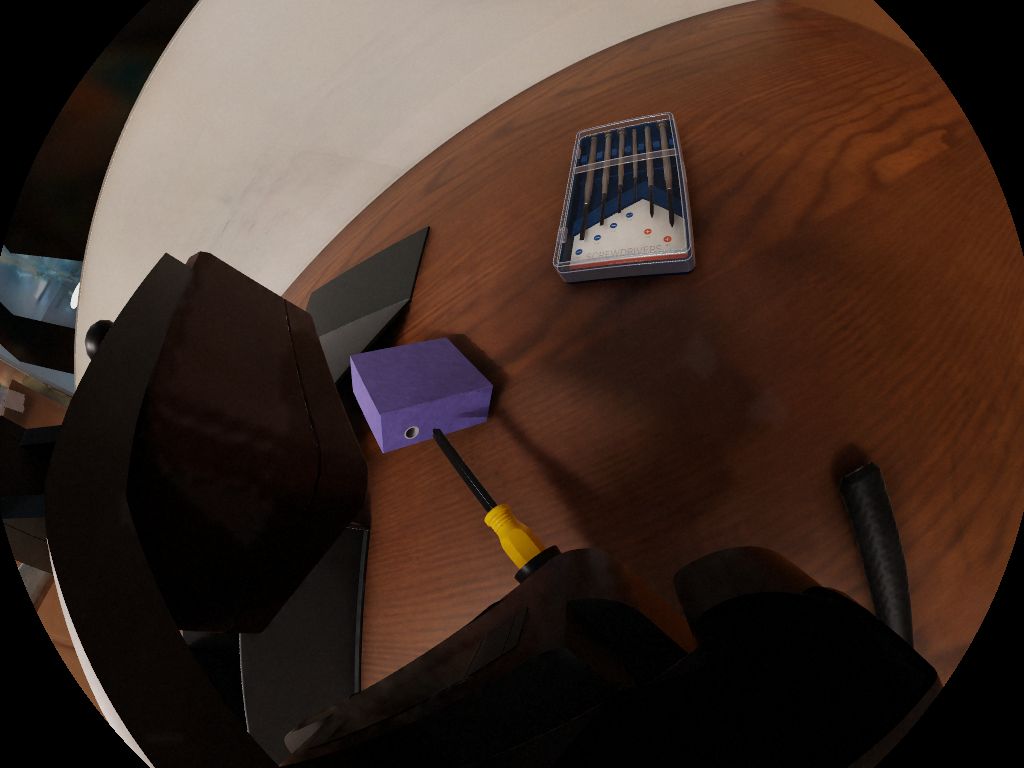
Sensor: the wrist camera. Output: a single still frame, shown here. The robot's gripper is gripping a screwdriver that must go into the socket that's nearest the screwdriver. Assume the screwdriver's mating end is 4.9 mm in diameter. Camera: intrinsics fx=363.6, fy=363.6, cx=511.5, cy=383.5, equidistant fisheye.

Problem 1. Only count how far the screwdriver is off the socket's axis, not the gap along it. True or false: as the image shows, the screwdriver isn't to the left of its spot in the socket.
True

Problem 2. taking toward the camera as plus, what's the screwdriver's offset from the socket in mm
+4 mm

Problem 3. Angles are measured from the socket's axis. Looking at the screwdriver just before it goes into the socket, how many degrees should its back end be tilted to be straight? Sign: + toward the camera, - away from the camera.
+2°

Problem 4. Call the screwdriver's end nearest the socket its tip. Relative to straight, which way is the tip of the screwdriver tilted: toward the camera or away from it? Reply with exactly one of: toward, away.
toward

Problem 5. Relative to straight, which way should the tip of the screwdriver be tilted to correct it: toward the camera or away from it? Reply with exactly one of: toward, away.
away
